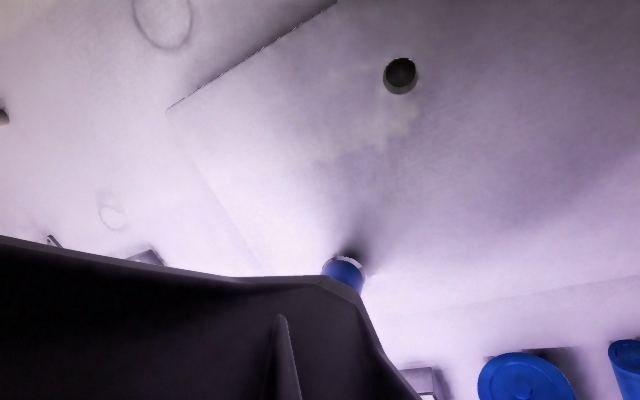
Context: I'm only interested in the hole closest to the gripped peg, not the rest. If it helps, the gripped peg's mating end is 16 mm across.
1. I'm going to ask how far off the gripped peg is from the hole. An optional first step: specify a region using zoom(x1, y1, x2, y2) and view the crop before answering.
zoom(290, 230, 390, 330)
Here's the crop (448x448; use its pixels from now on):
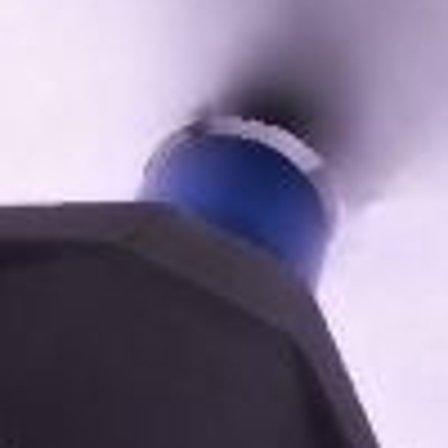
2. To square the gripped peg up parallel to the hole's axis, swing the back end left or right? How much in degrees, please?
4° right
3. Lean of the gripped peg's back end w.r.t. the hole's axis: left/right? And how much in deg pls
4° left
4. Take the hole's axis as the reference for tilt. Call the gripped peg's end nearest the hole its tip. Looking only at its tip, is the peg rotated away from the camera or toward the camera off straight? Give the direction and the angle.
Away from the camera, 16°
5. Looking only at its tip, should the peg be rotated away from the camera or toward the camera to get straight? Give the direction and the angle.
Toward the camera, 16°
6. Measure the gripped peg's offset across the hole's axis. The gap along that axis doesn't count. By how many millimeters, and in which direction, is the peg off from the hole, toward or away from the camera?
1.9 mm toward the camera
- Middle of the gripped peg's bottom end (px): [230, 224]
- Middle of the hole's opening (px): [239, 200]
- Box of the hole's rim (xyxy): [144, 120, 338, 275]
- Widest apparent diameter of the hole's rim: 199 px
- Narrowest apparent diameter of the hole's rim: 150 px
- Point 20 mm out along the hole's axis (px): [196, 380]
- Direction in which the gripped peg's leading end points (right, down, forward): [0.24, -0.18, 0.95]
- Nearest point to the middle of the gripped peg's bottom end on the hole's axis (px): [229, 243]
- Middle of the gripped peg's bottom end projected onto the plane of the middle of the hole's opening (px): [241, 182]
